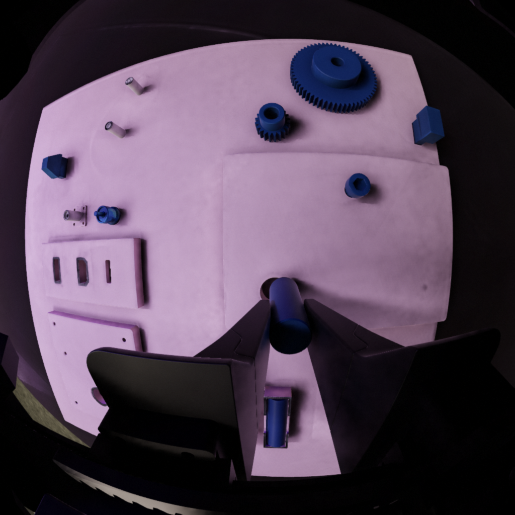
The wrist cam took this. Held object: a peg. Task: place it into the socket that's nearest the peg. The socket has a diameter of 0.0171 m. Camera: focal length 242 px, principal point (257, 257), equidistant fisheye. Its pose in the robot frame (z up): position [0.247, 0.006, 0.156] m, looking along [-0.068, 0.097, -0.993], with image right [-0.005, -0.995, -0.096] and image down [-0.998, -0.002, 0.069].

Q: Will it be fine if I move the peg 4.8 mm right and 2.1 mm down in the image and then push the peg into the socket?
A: No. That move goes the wrong way. Swing the peg's tail end 3° left and 9° up in the image, pivoting on its leading end. Move the peg 4.8 mm left and 2.1 mm down in the image. Then slide it straight in.

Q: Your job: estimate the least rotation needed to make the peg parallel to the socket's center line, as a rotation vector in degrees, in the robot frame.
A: [-3, 9, 0]

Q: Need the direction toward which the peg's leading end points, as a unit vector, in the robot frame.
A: [0.16, 0.05, -0.99]

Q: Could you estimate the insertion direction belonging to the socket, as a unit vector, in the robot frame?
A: [0.00, 0.00, -1.00]

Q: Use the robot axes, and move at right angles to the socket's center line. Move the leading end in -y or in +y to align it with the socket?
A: +y

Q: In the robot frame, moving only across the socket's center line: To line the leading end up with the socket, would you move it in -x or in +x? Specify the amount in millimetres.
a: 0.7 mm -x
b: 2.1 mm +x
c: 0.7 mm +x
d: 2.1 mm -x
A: d

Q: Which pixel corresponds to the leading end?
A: (283, 290)

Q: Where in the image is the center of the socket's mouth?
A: (275, 292)

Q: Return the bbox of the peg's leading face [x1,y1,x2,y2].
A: [269, 276, 298, 303]

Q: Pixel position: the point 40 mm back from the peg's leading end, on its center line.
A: (289, 325)

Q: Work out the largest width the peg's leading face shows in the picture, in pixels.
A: 29 px

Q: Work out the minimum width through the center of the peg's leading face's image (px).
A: 27 px

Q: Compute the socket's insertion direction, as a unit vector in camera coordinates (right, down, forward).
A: [0.10, -0.07, 0.99]

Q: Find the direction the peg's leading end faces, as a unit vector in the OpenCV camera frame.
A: [0.05, -0.22, 0.97]

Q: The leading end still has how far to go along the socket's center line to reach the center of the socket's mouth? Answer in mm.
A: Can't tell exactly from nearly end-on: probably 1 to 16 mm. A side view would settle it.

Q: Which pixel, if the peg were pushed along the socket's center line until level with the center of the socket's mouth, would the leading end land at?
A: (283, 288)
